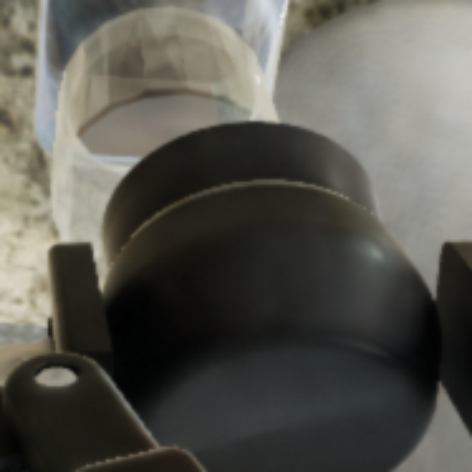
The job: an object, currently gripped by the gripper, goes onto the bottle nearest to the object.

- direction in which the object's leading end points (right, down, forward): [-0.02, -0.62, 0.79]
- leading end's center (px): (238, 227)
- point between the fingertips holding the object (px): (258, 288)
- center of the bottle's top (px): (173, 202)
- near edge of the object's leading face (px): (223, 122)
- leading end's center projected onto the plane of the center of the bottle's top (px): (234, 208)
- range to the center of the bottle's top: 19.2 cm

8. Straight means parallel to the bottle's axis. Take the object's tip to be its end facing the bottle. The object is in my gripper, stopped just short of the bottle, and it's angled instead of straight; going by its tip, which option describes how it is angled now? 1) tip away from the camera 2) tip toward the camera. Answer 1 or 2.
2

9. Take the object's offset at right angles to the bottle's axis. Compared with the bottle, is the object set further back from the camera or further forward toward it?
Further back
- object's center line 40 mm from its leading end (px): (278, 420)
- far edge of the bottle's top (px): (190, 299)
